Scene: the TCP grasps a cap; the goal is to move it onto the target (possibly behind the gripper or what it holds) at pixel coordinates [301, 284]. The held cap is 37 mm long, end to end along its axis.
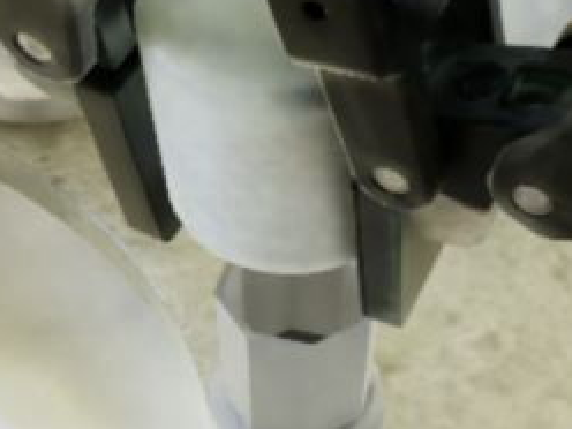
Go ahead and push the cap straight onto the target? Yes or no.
No. Swing the cap's top 2° right and 3° farther from the camera, pivoting on its leading end. Move the cap 2.3 mm right and 3.7 mm farther from the camera. Then guide it straight on.
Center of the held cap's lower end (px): [288, 192]
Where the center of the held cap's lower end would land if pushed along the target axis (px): [288, 300]
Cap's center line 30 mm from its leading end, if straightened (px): [289, 39]
